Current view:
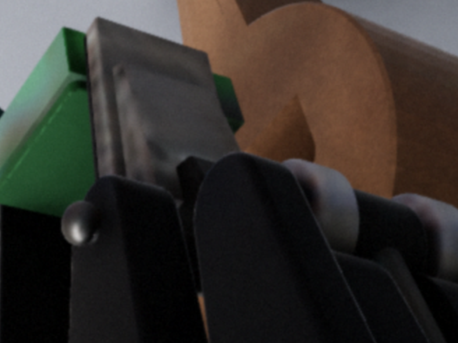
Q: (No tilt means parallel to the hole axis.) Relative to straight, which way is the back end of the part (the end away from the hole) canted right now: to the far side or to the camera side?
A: Camera side
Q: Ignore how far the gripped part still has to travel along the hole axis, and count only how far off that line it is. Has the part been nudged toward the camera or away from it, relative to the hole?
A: Toward it
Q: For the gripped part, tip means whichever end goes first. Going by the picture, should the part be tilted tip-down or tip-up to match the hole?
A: tip-down
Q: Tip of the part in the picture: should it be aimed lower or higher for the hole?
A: lower
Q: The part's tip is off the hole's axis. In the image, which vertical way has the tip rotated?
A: Up
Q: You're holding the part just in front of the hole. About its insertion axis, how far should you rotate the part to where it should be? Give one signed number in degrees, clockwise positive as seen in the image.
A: -2.0°
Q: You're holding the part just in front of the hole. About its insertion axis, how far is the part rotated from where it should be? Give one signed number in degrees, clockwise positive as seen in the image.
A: +2.0°
